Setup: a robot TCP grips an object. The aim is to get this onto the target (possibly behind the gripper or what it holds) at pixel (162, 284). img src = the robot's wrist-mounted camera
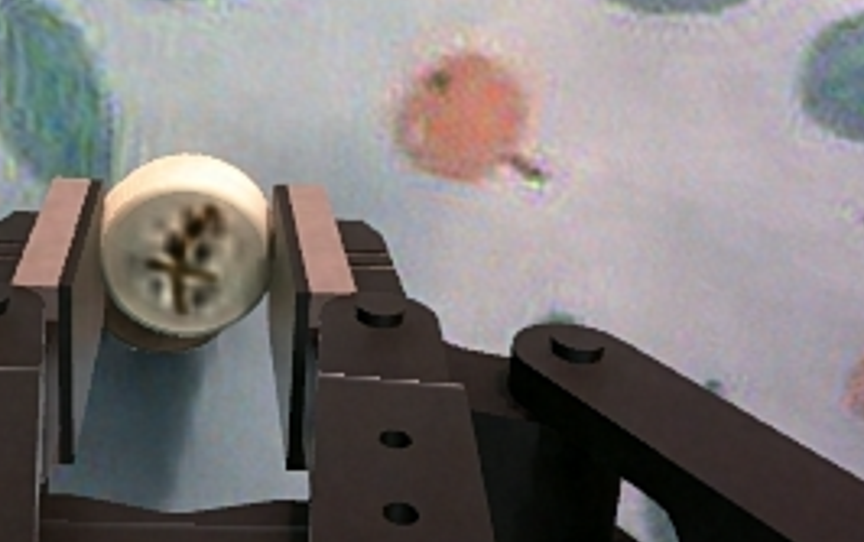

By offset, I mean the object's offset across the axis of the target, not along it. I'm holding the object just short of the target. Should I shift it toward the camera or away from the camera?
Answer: I should shift it away from the camera.
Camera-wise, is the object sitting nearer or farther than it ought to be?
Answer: nearer
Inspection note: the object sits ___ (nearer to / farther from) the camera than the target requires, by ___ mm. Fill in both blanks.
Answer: Nearer to, 11 mm
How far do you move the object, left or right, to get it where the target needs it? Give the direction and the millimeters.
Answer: 3 mm left
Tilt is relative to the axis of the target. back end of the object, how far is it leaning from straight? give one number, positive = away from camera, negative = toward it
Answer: +5.2°
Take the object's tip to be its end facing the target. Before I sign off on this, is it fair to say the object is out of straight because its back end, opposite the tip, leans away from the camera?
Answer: Yes
